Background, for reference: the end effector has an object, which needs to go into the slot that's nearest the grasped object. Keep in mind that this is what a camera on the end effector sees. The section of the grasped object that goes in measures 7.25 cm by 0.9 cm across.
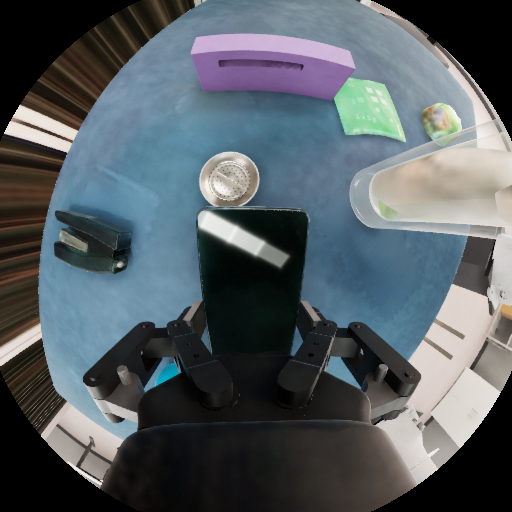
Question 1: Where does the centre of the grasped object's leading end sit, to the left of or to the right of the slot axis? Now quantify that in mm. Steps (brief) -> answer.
Leading end at [252, 206], slot at [261, 63]
Gap along the axis ≈ 133.4 mm
Pushed straight in, it lands at [256, 57]
Its miss has a component of 4.5 px to the left
Scale that way ≈ 1.2 px/mm
Offset = 4.5 / 1.2 = 3.8 mm
Final answer: left, 3.8 mm
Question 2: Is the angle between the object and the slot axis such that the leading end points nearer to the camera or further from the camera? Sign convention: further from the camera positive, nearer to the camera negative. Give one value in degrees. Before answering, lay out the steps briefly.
If it were straight, the object would be seen about 84° from end-on
It's seen about 94° from end-on
Its rear end leans 94 - 84 = 10° further from the camera, so its leading end points nearer to the camera
Final answer: -10
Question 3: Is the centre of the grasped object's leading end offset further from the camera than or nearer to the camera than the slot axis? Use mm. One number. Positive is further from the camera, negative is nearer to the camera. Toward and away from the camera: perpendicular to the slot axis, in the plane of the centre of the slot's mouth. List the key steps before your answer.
Leading end at [252, 206], slot at [261, 63]
Gap along the axis ≈ 133.4 mm
Pushed straight in, it lands at [256, 57]
Its miss has a component of 6.1 px nearer to the camera
Scale that way ≈ 0.76 px/mm
Offset = 6.1 / 0.76 = 8.0 mm
Final answer: -8.0
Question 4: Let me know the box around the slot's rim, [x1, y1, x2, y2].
[217, 60, 304, 71]
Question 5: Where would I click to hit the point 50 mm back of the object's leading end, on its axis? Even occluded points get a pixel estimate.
[251, 279]
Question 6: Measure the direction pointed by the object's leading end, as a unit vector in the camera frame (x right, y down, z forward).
[0.02, -0.95, -0.33]
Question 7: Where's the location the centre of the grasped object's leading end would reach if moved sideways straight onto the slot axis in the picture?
[258, 207]
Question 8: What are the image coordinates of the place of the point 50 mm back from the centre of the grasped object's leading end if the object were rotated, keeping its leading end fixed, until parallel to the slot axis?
[251, 283]
